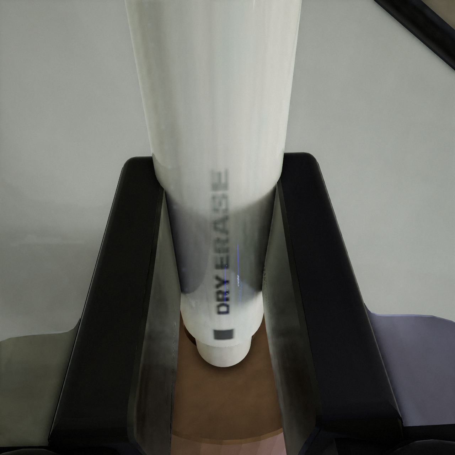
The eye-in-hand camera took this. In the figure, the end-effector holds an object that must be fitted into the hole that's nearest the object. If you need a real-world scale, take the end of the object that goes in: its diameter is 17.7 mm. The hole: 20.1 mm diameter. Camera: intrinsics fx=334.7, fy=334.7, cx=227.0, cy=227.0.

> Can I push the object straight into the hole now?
Not yet. Tilt the object's tail end 6° right and 13° farther from the camera, pivoting on its leading end. Move the object 2 mm left and 10 mm farther from the camera. Then slide it straight in.
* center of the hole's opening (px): (219,323)
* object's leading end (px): (223,342)
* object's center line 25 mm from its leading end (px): (221,277)
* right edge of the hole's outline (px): (255,330)
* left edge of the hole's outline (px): (184,316)
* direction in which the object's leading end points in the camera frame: [0.01, 0.74, 0.68]
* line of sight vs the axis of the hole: 43°
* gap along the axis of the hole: 4 mm
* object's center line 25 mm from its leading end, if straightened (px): (239,260)
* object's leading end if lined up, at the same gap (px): (221,312)
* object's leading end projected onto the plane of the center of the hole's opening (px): (221,353)
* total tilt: 14°
